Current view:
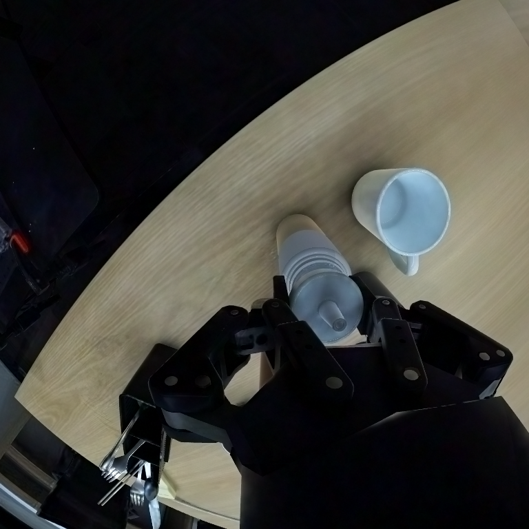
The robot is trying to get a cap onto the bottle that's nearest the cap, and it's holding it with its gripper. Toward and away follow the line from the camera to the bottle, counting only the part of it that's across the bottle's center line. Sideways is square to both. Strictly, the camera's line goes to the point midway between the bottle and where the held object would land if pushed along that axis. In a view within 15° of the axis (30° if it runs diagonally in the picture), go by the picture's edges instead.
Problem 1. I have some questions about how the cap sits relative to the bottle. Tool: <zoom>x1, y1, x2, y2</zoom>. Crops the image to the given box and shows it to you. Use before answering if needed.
<zoom>220, 200, 390, 370</zoom>
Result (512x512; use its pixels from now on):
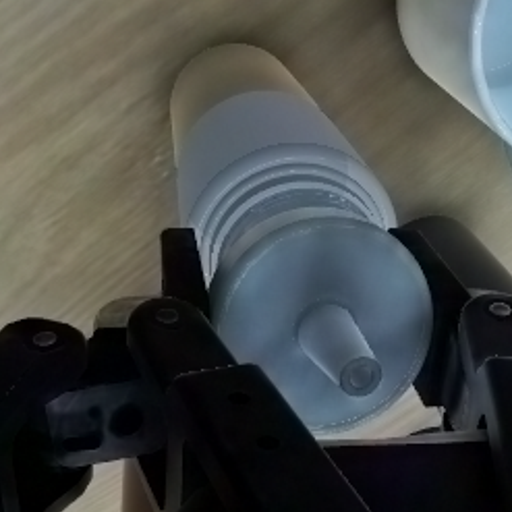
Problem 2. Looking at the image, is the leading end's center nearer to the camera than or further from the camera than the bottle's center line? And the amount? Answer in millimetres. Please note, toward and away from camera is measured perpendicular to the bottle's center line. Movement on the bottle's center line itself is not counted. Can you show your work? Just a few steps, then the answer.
Leading end at (312, 315), bottle at (303, 277)
Gap along the axis ≈ 19.9 mm
Pushed straight on, it lands at (295, 268)
Its miss has a component of 10.8 px nearer to the camera
Scale that way ≈ 4.34 px/mm
Offset = 10.8 / 4.34 = 2.5 mm
Final answer: 2.5 mm nearer
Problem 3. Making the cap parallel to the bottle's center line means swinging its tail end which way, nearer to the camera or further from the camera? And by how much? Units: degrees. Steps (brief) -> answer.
Leading end at (312, 315)
30 mm back along its center line: (355, 368)
If it were straight, that would be at (347, 408)
The difference has a component of 31.3 px nearer to the camera
At about 5.36 px/mm, that's 31.3 / 5.36 = 5.8 mm
Its tail end leans asin(5.8 / 30) = 11° that way, so its leading end points further from the camera
Final answer: 11° further
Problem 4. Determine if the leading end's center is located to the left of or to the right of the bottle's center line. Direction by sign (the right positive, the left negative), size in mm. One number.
-1.0
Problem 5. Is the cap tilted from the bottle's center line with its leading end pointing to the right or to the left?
left
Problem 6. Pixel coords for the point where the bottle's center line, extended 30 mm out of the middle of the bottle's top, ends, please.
(332, 352)
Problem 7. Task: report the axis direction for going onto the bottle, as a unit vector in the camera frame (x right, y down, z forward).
[0.02, -0.34, 0.94]
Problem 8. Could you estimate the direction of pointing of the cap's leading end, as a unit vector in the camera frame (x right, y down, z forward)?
[0.00, -0.12, 0.99]
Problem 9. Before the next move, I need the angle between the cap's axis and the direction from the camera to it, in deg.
20
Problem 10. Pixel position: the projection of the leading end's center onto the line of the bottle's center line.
(322, 324)
